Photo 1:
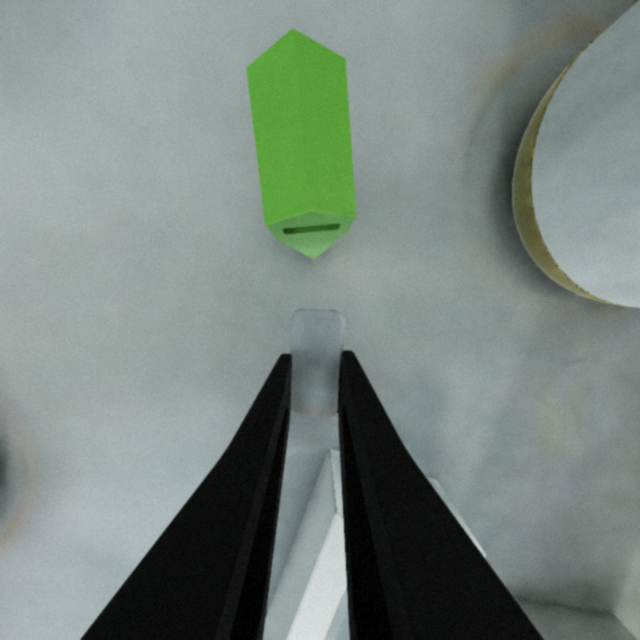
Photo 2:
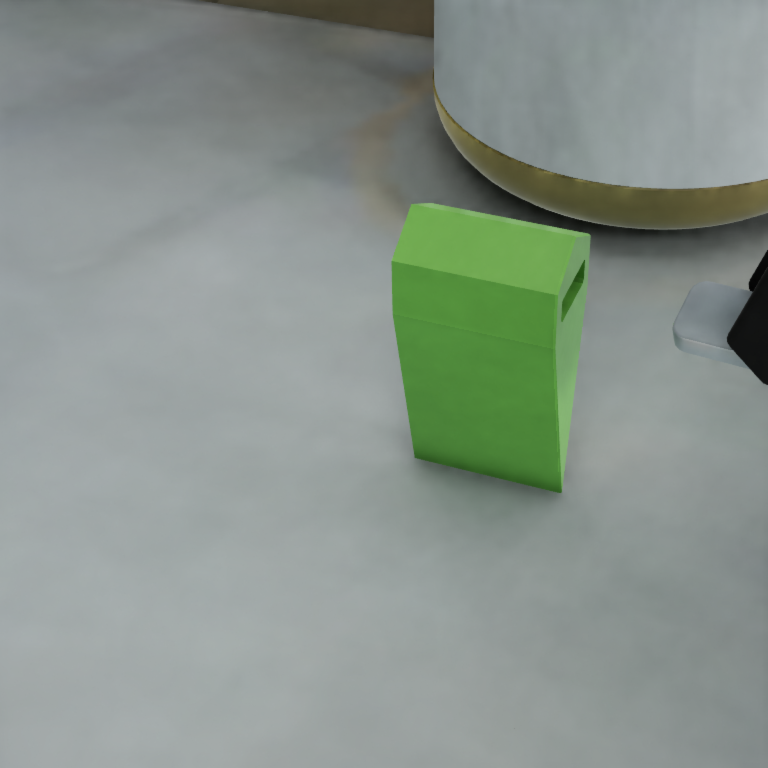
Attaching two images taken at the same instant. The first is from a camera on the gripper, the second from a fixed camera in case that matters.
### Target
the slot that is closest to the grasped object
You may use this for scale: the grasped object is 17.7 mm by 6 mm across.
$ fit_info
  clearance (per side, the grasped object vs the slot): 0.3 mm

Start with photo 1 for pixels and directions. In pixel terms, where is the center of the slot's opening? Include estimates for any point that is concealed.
[311, 229]
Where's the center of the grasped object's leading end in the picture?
[318, 309]
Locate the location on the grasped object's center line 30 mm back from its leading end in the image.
[315, 395]
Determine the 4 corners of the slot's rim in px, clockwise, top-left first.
[281, 228], [340, 223], [338, 229], [284, 234]
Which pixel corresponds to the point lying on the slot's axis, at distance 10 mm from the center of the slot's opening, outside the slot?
[314, 260]
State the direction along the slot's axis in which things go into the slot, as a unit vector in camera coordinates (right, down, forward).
[-0.09, -0.99, -0.12]
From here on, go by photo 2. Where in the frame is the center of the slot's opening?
[573, 291]
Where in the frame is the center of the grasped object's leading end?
[682, 313]
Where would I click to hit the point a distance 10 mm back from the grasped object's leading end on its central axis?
[723, 323]
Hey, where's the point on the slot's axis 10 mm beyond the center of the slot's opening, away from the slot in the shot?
[614, 299]
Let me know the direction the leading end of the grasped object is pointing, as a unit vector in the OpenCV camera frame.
[-0.87, -0.25, 0.42]
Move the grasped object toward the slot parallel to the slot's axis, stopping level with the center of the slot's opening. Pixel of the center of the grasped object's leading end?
[573, 290]
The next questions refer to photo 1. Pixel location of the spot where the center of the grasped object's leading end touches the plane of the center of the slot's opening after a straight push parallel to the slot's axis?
[311, 229]
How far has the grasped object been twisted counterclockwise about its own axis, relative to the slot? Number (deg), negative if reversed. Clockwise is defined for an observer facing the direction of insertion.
+17
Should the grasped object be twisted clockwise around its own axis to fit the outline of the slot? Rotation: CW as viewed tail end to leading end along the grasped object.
Yes
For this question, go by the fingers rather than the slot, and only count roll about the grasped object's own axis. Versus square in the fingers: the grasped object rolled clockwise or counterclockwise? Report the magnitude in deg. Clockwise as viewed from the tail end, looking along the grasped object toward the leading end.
Counterclockwise, 18°
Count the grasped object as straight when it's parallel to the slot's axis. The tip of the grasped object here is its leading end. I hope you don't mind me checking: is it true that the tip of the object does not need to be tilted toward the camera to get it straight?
No
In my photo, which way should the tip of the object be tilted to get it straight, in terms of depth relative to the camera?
Toward the camera
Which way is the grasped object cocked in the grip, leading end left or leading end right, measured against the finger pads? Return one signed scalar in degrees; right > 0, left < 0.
0
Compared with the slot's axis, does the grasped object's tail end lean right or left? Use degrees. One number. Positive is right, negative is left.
-8
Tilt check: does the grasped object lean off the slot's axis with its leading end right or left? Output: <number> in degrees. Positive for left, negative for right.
-8
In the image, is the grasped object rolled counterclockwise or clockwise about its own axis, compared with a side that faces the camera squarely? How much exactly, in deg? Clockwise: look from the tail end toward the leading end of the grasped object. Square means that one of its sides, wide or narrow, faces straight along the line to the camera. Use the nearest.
Counterclockwise, 17°
